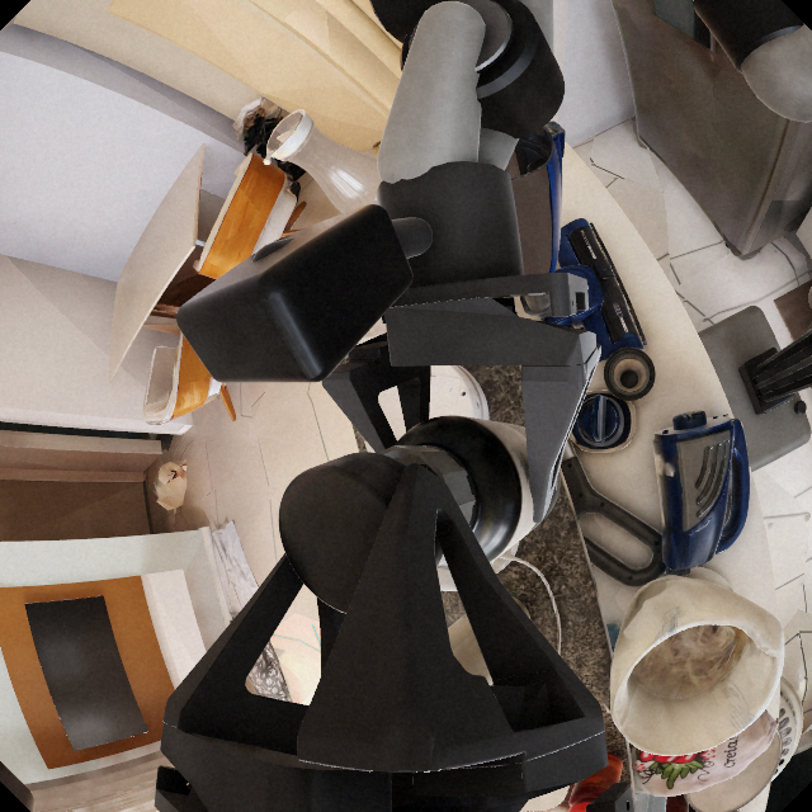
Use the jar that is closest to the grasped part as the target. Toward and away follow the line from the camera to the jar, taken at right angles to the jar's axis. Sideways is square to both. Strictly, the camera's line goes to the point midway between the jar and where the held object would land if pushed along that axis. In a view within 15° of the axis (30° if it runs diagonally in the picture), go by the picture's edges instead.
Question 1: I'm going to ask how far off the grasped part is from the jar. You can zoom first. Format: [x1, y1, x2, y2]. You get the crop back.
[250, 390, 490, 630]
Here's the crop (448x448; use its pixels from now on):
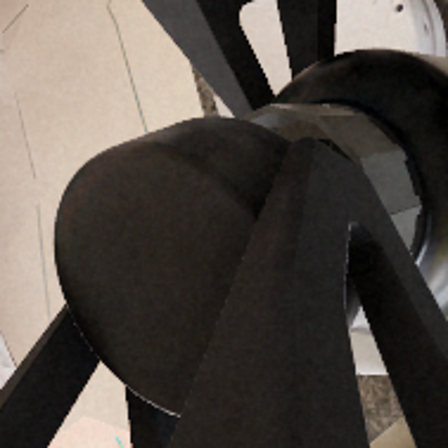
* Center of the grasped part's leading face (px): (236, 248)
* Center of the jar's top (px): (276, 218)
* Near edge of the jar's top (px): (374, 191)
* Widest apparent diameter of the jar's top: 220 px
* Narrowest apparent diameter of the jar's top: 183 px
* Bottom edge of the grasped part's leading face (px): (286, 367)
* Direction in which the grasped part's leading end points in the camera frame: [0.44, -0.10, 0.89]
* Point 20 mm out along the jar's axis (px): (203, 233)
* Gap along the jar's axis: 10.6 mm
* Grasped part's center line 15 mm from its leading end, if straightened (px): (176, 263)
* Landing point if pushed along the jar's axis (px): (272, 238)

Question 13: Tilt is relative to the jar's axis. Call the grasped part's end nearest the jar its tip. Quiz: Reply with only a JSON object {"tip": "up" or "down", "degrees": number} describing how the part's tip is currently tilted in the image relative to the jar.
{"tip": "up", "degrees": 13}

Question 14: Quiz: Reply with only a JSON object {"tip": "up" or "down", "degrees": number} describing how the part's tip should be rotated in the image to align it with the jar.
{"tip": "down", "degrees": 13}

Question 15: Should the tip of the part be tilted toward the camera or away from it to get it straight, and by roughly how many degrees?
Toward the camera, 3°

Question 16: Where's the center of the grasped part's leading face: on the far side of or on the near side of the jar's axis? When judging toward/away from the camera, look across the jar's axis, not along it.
Far side

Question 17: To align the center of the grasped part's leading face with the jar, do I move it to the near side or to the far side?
Near side

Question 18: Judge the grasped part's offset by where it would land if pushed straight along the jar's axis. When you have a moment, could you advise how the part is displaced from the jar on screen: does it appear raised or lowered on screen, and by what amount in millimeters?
Lowered, 3.5 mm
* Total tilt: 13°
